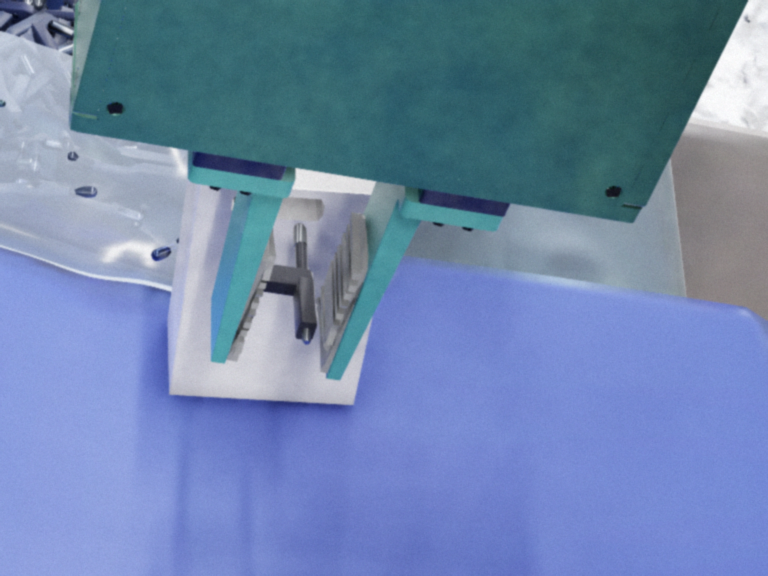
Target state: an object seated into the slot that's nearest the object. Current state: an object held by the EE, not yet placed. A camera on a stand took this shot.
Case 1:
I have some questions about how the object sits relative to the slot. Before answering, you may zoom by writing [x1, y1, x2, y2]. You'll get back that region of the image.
[170, 130, 390, 350]
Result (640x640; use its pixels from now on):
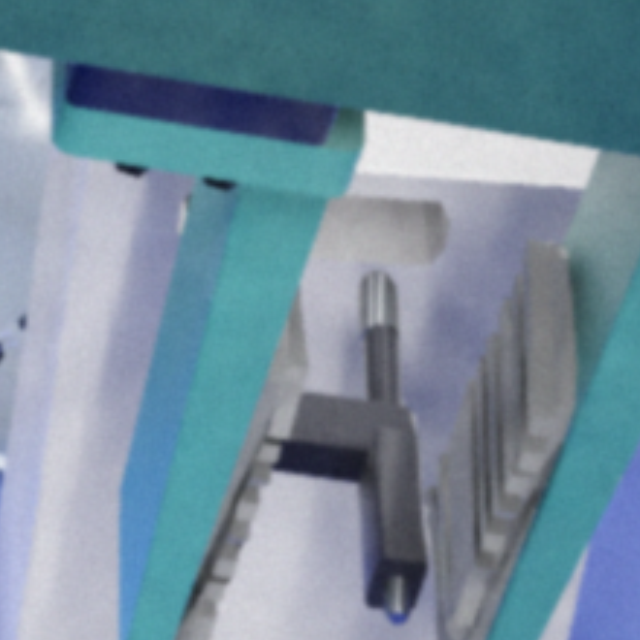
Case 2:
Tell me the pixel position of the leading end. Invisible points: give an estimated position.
[287, 264]
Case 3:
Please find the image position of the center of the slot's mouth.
[314, 226]
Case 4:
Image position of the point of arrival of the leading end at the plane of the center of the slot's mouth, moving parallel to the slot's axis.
[286, 246]
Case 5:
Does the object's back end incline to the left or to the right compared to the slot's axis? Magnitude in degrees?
0.5° left
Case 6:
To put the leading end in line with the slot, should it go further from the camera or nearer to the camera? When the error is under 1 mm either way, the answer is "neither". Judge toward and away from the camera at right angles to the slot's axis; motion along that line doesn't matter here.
Nearer
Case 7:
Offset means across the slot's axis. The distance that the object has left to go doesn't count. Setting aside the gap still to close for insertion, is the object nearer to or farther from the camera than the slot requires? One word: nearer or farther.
farther
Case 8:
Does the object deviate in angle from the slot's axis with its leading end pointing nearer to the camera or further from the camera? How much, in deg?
0.3° nearer
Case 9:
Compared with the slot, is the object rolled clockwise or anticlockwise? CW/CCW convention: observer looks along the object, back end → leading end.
Clockwise
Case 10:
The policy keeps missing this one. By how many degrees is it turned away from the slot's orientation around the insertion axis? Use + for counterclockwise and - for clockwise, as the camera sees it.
-6.0°
